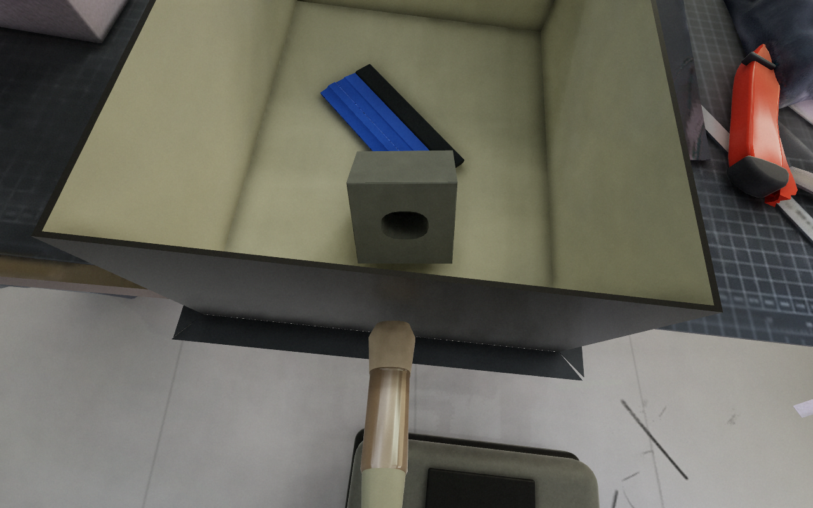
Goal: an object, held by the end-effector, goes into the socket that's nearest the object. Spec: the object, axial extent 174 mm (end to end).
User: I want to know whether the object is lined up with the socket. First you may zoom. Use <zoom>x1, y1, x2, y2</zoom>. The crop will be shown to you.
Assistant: <zoom>170, 50, 590, 470</zoom>
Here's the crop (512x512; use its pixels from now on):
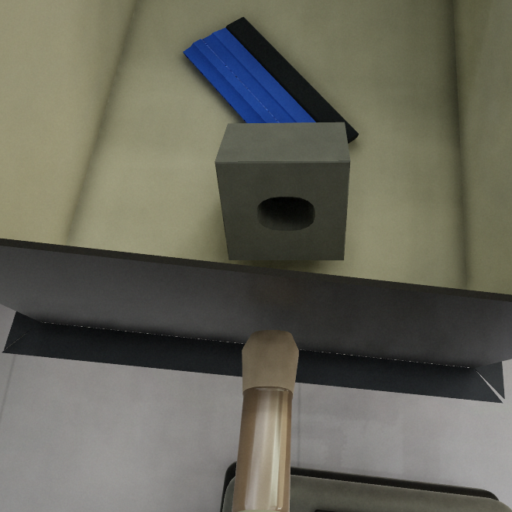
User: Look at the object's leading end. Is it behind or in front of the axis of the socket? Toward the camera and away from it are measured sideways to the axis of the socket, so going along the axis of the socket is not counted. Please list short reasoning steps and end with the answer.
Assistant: Leading end at (271, 336), socket at (285, 214)
Gap along the axis ≈ 54.0 mm
Pushed straight in, it lands at (280, 227)
Its miss has a component of 13.7 px away from the viewer
Scale that way ≈ 2.14 px/mm
Offset = 13.7 / 2.14 = 6.4 mm
=> Behind
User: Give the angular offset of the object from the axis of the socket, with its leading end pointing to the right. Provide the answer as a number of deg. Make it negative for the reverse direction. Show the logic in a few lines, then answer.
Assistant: Leading end at (271, 336)
30 mm back along its center line: (265, 432)
If it were straight, that would be at (263, 432)
The difference has a component of 2.1 px to the right
At about 4.15 px/mm, that's 2.1 / 4.15 = 0.5 mm
Its tail end leans asin(0.5 / 30) = 1° that way, so its leading end points to the left
=> -1
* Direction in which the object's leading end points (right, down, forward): [0.02, -0.62, 0.79]
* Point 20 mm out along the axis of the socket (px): (283, 247)
